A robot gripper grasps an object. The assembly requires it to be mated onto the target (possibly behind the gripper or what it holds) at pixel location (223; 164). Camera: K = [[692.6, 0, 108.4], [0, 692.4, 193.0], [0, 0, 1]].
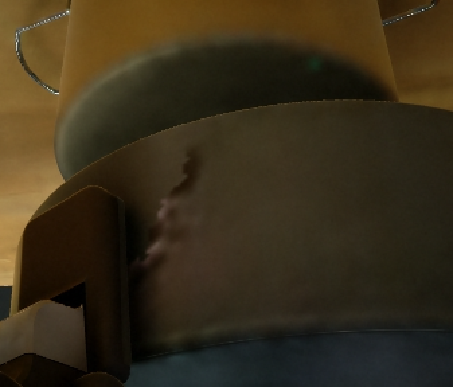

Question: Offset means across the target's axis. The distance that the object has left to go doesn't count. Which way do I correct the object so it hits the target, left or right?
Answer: left

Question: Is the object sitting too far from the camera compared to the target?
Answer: Yes

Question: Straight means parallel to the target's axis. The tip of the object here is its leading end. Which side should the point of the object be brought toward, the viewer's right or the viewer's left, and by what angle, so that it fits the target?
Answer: The viewer's right, 2.9°

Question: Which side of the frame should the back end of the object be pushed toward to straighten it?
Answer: Left

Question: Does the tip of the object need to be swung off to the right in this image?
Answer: Yes.
